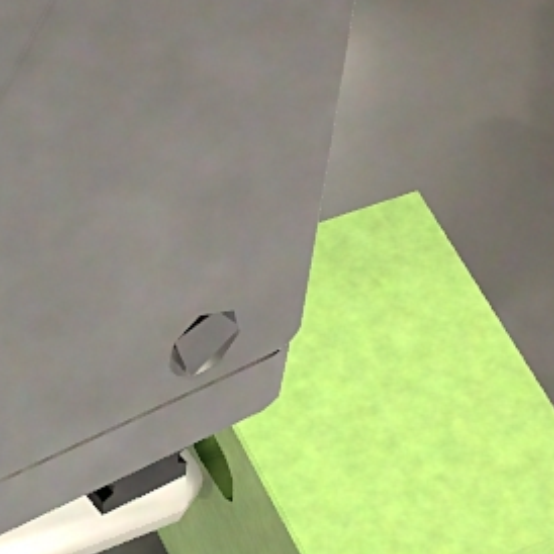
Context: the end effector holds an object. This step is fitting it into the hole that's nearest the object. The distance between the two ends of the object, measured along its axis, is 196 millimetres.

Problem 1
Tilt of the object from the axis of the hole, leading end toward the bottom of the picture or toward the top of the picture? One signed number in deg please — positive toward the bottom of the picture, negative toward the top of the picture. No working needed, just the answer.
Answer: 0
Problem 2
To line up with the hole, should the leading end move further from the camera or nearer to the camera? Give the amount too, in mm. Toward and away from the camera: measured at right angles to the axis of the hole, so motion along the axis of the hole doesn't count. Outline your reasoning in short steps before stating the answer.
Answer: Leading end at [179, 449], hole at [201, 436]
Gap along the axis ≈ 3.0 mm
Pushed straight in, it lands at [199, 442]
Its miss has a component of 3.5 px further from the camera
Scale that way ≈ 1.91 px/mm
Offset = 3.5 / 1.91 = 1.8 mm
Answer: nearer, 1.8 mm
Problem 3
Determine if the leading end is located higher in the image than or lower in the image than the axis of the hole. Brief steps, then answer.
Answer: Leading end at [179, 449], hole at [201, 436]
Gap along the axis ≈ 3.0 mm
Pushed straight in, it lands at [199, 442]
Its miss has a component of 5.7 px toward the bottom of the picture
Scale that way ≈ 7.37 px/mm
Offset = 5.7 / 7.37 = 0.8 mm
Answer: lower
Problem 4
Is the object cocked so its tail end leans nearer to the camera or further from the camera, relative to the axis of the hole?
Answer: nearer
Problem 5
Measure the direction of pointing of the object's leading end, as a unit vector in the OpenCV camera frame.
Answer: [0.83, -0.29, 0.47]
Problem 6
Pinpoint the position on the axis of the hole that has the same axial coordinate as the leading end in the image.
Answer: [180, 443]
